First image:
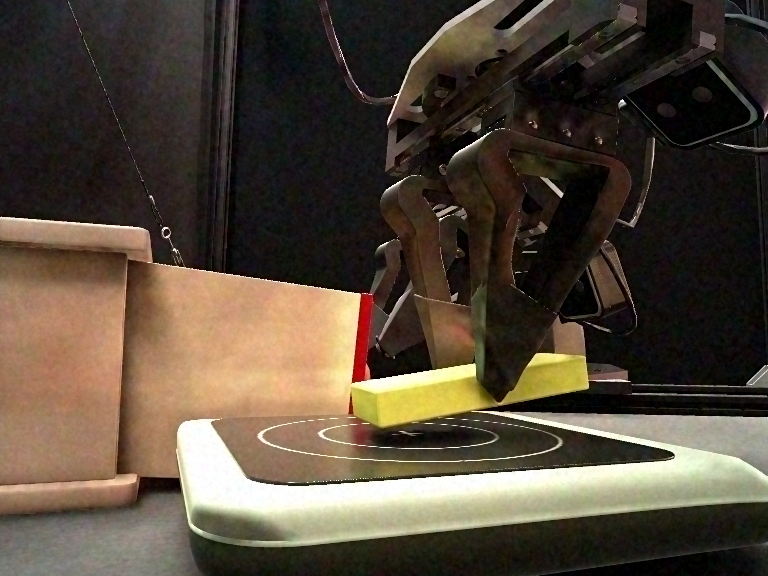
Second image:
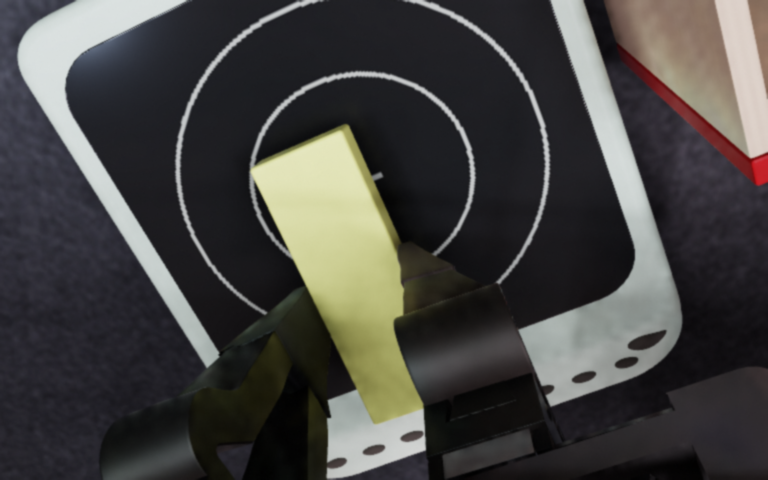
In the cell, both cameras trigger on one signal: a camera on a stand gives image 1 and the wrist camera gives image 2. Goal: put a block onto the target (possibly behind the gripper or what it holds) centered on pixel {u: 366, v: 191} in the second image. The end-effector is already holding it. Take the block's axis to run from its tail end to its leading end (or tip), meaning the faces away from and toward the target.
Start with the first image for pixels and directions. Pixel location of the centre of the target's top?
(415, 433)
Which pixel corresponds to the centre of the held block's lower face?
(472, 403)
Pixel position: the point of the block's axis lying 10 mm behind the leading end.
(469, 374)
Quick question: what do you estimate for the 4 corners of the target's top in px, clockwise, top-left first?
(185, 417), (496, 408), (750, 456), (213, 494)
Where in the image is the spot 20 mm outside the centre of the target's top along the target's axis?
(415, 374)
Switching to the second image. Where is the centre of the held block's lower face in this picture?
(364, 272)
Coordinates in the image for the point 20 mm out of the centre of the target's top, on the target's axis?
(363, 218)
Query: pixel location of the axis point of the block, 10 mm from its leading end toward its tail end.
(359, 284)
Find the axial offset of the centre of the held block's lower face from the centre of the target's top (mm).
10.7 mm
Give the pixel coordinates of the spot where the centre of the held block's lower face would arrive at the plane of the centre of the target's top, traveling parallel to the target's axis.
(365, 255)
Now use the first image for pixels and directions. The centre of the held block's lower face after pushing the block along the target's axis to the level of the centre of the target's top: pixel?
(473, 434)
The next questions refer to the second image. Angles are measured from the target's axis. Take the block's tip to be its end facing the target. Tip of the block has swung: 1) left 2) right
2
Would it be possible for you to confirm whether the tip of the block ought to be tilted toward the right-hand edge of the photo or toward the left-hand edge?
It ought to be tilted toward the left-hand edge.
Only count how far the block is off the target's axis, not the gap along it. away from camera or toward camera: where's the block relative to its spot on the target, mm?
away from camera, 19.7 mm
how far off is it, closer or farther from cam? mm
farther, 19.7 mm
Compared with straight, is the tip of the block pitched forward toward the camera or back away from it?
The tip is pitched back away from the camera.
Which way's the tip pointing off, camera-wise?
Away from the camera.
